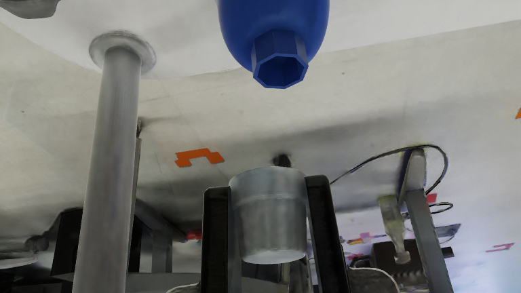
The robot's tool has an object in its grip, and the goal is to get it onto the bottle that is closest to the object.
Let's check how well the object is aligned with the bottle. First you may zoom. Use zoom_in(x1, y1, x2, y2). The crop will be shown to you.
zoom_in(110, 10, 390, 290)
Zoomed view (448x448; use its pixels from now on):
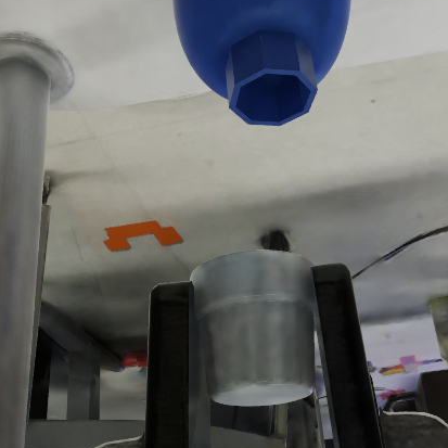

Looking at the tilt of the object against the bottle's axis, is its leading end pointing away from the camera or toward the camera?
toward

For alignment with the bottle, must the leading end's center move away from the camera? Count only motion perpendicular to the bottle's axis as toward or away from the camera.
no

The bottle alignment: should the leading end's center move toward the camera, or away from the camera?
toward

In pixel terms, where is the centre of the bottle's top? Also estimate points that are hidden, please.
(272, 99)

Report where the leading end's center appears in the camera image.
(253, 274)

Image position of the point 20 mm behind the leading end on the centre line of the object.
(261, 376)

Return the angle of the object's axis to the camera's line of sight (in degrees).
68 degrees

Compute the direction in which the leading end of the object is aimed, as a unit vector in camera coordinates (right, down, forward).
[-0.07, -0.89, 0.45]

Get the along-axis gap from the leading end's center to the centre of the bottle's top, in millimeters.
39 mm

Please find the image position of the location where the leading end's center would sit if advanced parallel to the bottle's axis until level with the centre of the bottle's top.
(239, 118)
